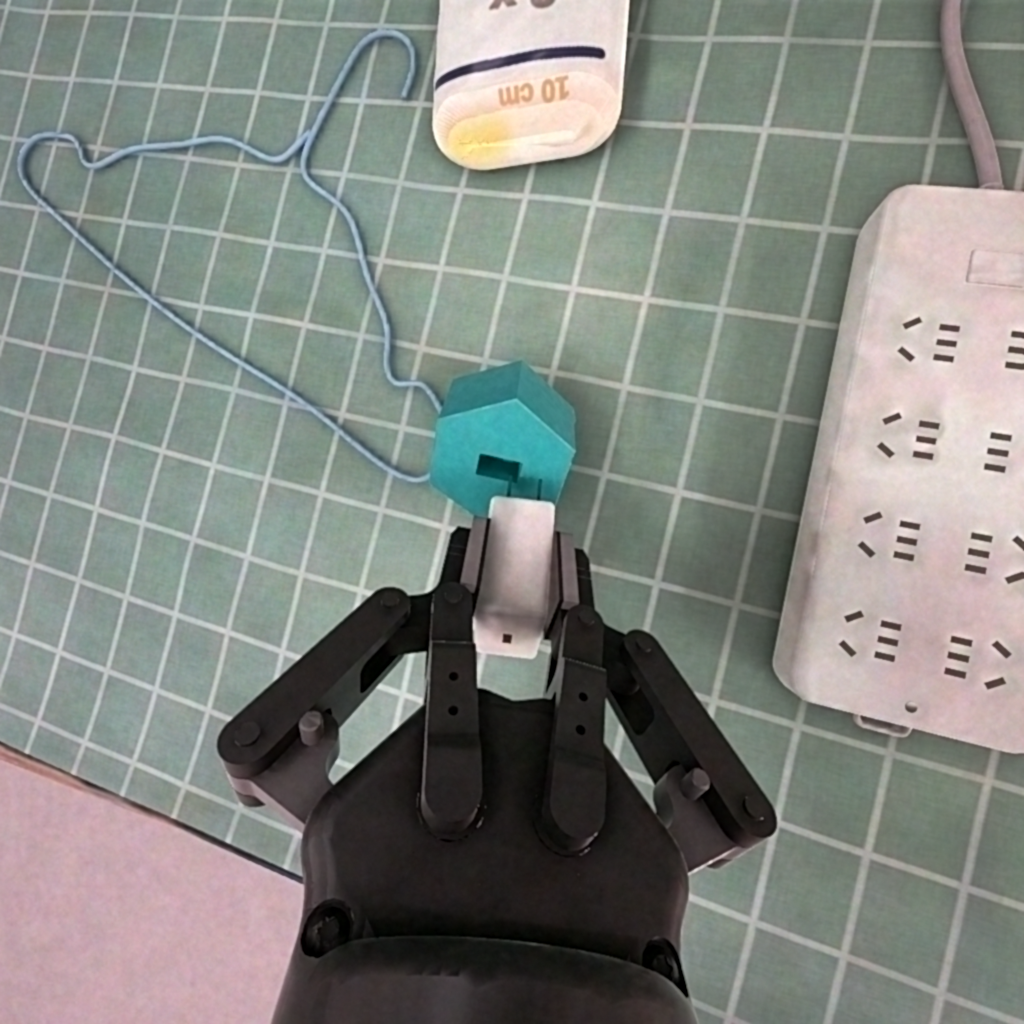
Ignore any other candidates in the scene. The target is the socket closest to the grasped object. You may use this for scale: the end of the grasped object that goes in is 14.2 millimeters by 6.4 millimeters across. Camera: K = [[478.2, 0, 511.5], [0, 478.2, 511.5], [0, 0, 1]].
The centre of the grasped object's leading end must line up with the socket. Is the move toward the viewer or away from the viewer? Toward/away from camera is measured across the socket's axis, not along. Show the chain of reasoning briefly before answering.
Leading end at (525, 481), socket at (499, 468)
Gap along the axis ≈ 2.1 mm
Pushed straight in, it lands at (525, 478)
Its miss has a component of 6.3 px away from the viewer
Scale that way ≈ 1.89 px/mm
Offset = 6.3 / 1.89 = 3.3 mm
=> toward

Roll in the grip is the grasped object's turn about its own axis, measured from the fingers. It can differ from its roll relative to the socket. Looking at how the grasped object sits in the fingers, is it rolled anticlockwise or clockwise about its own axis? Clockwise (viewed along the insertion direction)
anticlockwise

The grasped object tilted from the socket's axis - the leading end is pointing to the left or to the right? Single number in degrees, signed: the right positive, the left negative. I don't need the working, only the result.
1

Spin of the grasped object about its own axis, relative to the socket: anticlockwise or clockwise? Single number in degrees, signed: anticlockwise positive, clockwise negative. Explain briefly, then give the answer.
Across its leading end, its midline runs from (509, 479) to (541, 483)
Matched to the socket, that would run from (509, 477) to (541, 484)
So it's rolled about 8° anticlockwise
=> 8

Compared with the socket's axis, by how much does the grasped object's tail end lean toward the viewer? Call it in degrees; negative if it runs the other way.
-14

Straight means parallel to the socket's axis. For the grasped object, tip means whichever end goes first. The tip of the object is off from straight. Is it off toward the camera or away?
toward

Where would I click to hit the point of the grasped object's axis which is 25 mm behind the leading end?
(519, 529)

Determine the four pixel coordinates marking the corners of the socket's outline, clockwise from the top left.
(479, 453), (523, 463), (517, 483), (475, 474)

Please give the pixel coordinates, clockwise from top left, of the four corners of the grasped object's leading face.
(509, 474), (542, 478), (540, 487), (508, 484)

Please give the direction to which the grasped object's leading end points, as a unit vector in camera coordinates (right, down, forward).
[0.10, -0.81, 0.58]

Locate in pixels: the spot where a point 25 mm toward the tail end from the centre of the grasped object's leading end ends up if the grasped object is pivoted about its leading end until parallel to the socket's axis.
(522, 518)
